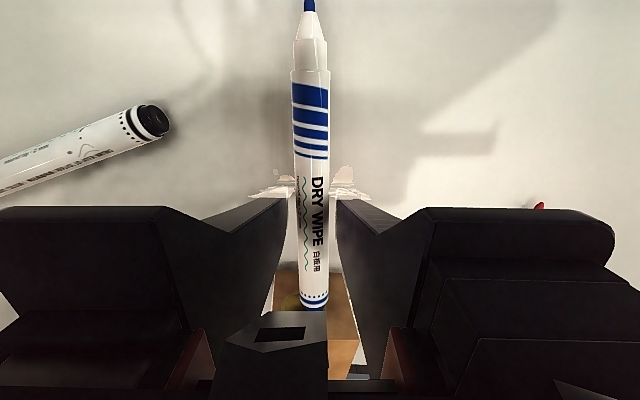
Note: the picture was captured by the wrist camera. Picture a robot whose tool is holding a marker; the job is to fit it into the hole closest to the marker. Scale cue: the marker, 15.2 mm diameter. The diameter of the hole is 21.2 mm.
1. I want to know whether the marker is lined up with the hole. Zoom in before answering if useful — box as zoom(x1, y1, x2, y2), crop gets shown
zoom(220, 200, 360, 340)
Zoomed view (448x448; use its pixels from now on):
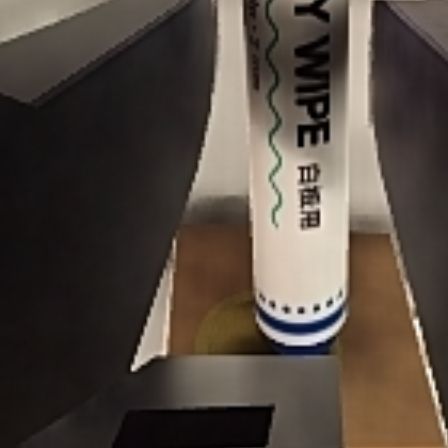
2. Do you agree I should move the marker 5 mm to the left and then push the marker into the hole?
Not yet. Tilt the marker's rear end 11° to the right and 3° nearer to the camera, pivoting on its leading end. Then make that move, and guide it straight in.
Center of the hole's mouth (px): (269, 348)
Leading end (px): (301, 331)
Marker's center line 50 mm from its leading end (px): (297, 68)
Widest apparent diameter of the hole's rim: 124 px
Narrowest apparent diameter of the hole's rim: 105 px
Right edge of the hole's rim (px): (330, 363)
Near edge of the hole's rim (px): (256, 403)
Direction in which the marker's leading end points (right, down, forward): [0.00, 0.93, 0.37]
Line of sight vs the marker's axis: 45°
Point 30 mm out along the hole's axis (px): (297, 215)
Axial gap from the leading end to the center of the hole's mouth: 4 mm
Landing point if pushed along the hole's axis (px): (297, 349)
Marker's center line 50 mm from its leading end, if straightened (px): (358, 85)
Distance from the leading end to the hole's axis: 5 mm
